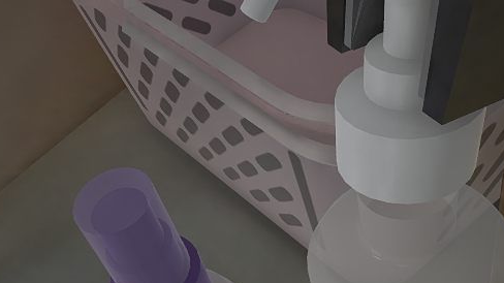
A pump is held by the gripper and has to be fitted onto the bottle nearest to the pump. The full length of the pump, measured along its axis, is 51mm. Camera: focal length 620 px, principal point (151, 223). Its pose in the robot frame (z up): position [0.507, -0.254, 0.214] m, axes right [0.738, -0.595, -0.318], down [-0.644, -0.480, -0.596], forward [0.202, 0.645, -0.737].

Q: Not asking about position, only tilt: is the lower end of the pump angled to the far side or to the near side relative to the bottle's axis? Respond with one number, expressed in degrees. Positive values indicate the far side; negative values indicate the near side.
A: -5.7

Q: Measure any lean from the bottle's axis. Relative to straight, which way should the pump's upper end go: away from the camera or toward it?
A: Its upper end should go toward the camera.

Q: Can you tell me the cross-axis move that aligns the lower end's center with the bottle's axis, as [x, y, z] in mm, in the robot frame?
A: [-0.3, -0.6, 0.0]

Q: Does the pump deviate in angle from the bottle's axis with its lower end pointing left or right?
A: left

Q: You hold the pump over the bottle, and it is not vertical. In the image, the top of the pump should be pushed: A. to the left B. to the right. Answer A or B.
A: A

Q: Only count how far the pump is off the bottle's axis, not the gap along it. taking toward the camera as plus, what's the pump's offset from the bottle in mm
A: -1 mm

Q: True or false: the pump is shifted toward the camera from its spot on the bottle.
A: False

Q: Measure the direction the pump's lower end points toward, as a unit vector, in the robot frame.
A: [-0.10, -0.03, -0.99]

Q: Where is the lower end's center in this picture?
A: (404, 159)

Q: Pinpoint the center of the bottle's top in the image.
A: (407, 222)

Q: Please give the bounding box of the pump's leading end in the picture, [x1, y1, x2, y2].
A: [336, 119, 476, 206]

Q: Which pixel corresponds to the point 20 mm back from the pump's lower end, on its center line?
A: (406, 72)

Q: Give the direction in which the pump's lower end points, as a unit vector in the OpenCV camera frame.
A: [0.26, 0.67, 0.69]

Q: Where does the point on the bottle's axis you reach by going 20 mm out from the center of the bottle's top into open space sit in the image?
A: (405, 159)

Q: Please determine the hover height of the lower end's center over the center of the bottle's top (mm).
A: 19

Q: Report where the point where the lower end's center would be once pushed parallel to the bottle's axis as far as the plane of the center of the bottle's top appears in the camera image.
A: (405, 219)
